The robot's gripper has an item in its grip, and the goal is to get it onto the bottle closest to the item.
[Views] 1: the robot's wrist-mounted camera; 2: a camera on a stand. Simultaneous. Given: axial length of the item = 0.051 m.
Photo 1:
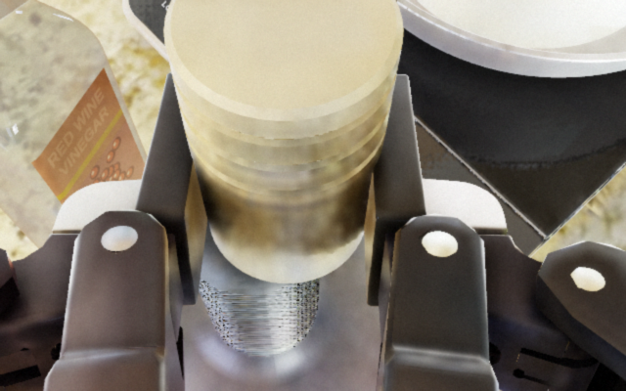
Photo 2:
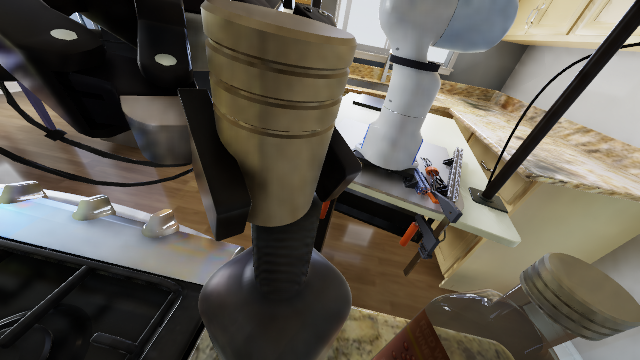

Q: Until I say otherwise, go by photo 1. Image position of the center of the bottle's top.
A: x=251, y=222

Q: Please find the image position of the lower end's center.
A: x=287, y=211

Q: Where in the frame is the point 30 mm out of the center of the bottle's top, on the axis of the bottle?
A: x=239, y=149

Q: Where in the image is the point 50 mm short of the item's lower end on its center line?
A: x=284, y=24

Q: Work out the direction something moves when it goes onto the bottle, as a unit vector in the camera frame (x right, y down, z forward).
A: [-0.02, 0.41, 0.91]

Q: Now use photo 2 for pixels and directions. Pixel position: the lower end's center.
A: x=271, y=192

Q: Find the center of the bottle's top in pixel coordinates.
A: x=287, y=194

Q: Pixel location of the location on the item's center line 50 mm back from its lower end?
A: x=285, y=24

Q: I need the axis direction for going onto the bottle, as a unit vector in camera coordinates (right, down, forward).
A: [-0.15, 0.80, 0.58]

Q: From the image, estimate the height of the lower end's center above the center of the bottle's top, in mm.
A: 4.1 mm

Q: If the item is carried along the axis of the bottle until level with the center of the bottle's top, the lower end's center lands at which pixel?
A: x=271, y=200

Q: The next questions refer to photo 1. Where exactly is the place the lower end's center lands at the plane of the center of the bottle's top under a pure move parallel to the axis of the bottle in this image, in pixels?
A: x=288, y=219

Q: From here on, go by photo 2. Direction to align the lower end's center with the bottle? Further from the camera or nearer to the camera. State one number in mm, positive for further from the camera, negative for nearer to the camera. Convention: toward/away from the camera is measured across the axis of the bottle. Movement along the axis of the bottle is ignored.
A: 4.1

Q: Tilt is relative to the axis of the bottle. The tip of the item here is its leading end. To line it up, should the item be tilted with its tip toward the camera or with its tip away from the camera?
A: Tilt it 5° with its tip toward the camera.

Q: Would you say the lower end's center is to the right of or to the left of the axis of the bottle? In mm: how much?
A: left, 5.9 mm

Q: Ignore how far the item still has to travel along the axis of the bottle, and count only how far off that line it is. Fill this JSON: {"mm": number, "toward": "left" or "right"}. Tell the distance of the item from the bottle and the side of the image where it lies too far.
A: {"mm": 5.9, "toward": "left"}

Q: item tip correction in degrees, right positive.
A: 3
